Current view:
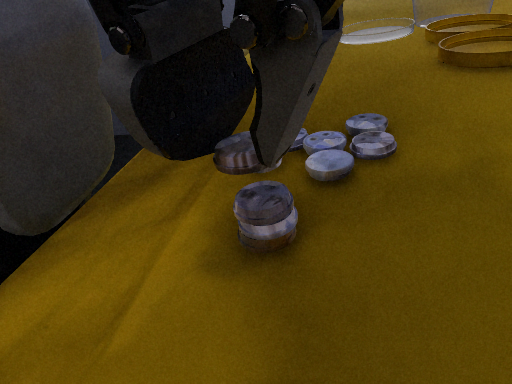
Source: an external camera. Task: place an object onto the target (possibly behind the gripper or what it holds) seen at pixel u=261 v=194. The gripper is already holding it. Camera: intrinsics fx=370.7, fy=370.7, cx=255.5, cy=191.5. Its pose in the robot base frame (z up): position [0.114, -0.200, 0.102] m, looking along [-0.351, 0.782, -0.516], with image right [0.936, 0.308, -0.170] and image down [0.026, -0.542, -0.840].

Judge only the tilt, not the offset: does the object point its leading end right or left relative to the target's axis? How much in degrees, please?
0.6 degrees right
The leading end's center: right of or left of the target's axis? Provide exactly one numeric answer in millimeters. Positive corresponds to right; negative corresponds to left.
-2.4
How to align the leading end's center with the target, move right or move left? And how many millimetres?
2.4 mm right
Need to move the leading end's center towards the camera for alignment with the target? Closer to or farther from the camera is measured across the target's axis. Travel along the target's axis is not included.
no
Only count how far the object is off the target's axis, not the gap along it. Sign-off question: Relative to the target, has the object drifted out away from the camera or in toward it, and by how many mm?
In toward the camera, 5.0 mm
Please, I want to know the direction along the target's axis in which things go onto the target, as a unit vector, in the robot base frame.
[0.00, 0.00, -1.00]
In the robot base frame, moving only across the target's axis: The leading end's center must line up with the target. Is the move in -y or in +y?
+y
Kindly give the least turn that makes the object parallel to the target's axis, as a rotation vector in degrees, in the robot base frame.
[0, 1, 0]
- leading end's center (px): (248, 158)
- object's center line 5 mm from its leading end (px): (245, 146)
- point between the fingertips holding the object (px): (247, 162)
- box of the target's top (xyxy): [234, 180, 289, 210]
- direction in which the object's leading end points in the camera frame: [0.18, 0.84, 0.51]
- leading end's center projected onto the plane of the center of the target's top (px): (256, 202)
